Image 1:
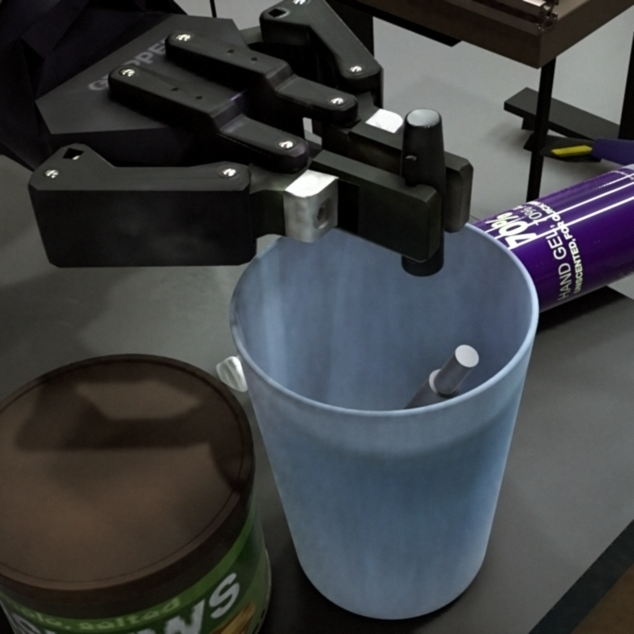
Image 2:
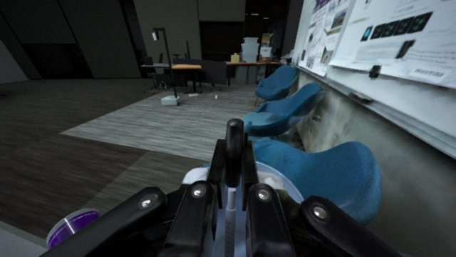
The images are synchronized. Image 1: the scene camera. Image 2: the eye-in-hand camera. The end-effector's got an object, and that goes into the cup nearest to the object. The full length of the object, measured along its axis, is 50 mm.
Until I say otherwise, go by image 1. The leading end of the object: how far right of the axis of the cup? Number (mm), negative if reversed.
+11.9
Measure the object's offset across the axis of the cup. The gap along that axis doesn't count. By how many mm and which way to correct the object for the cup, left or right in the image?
11.9 mm left
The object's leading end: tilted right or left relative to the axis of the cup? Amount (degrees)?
0 degrees
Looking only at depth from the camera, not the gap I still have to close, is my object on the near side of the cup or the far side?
It's on the far side.
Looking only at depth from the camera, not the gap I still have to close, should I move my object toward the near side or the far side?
Toward the near side.
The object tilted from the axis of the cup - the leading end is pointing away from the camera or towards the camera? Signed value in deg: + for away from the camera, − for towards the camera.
+1
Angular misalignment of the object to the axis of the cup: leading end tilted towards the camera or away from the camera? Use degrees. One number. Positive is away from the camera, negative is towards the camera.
+1
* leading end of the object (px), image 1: [422, 263]
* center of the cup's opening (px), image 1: [382, 300]
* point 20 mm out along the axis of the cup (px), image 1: [380, 247]
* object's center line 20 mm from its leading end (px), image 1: [423, 208]
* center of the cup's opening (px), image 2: [244, 201]
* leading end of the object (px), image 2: [232, 181]
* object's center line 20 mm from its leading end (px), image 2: [233, 160]
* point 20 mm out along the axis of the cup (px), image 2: [245, 183]
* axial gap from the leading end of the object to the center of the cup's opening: 11.2 mm
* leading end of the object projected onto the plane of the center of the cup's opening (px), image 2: [232, 190]
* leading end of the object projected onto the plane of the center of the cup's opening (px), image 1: [422, 292]
